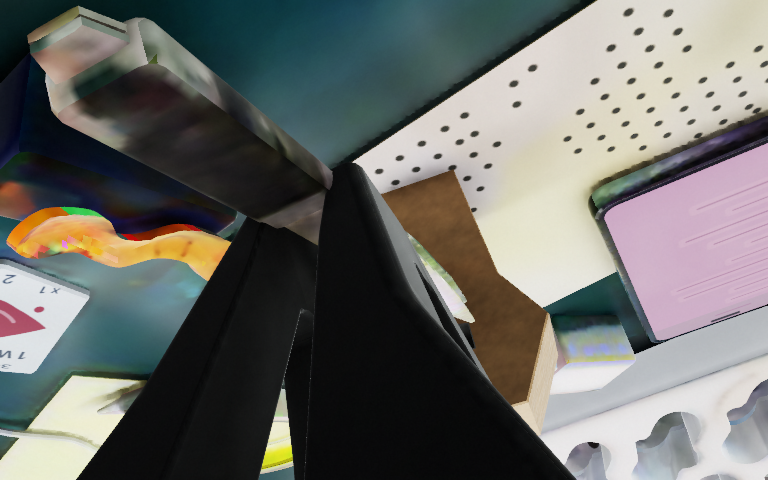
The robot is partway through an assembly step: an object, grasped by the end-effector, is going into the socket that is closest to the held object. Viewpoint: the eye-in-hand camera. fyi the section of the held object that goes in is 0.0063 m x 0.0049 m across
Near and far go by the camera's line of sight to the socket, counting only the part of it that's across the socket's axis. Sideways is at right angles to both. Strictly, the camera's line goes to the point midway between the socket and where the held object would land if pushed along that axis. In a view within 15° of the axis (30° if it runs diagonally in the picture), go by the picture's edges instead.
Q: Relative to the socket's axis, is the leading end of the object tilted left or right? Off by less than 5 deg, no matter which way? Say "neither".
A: right

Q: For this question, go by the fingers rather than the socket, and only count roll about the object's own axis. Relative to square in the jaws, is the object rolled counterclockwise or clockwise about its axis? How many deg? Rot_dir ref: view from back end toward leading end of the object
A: counterclockwise, 1 deg

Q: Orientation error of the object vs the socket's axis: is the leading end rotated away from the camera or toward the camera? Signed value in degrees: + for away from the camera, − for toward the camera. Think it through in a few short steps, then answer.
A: Leading end at (468, 310)
50 mm back along its center line: (418, 276)
If it were straight, that would be at (421, 208)
The difference has a component of 53.6 px toward the camera
At about 4.37 px/mm, that's 53.6 / 4.37 = 12.3 mm
Its back end leans asin(12.3 / 50) = 14° that way, so its leading end points away from the camera
=> +14

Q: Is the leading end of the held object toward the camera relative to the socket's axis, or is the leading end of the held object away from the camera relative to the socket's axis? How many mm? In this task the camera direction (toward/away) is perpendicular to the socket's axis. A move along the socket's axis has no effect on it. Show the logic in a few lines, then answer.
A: Leading end at (468, 310), socket at (459, 339)
Gap along the axis ≈ 9.1 mm
Pushed straight in, it lands at (474, 324)
Its miss has a component of 6.6 px away from the camera
Scale that way ≈ 3.46 px/mm
Offset = 6.6 / 3.46 = 1.9 mm
=> away, 1.9 mm

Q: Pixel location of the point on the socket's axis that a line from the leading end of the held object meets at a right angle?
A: (452, 326)
